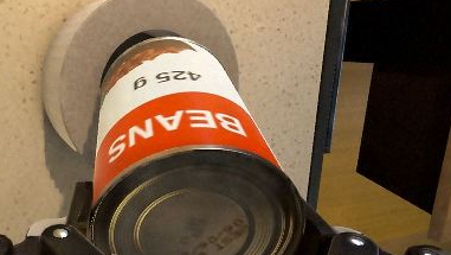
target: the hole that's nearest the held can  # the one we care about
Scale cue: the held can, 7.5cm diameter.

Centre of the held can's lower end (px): (164, 101)
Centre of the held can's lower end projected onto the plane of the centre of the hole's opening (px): (149, 96)
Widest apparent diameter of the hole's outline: 122 px
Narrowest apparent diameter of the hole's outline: 108 px
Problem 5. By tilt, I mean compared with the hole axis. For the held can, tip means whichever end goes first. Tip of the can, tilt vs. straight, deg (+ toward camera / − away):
-15°
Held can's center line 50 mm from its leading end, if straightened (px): (212, 113)
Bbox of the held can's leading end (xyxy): [100, 36, 229, 155]
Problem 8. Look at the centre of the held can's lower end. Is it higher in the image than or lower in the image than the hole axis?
Lower
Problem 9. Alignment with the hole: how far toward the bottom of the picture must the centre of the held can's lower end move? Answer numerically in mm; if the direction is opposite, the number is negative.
-3.8
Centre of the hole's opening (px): (156, 92)
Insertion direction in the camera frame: [-0.35, -0.25, 0.90]
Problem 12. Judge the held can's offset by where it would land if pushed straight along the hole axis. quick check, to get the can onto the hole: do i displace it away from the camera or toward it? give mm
away from the camera, 4.4 mm
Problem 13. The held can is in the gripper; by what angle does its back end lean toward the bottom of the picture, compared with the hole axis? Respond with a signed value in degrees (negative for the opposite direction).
23
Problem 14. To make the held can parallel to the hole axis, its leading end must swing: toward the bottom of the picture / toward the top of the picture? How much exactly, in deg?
Down, 23°
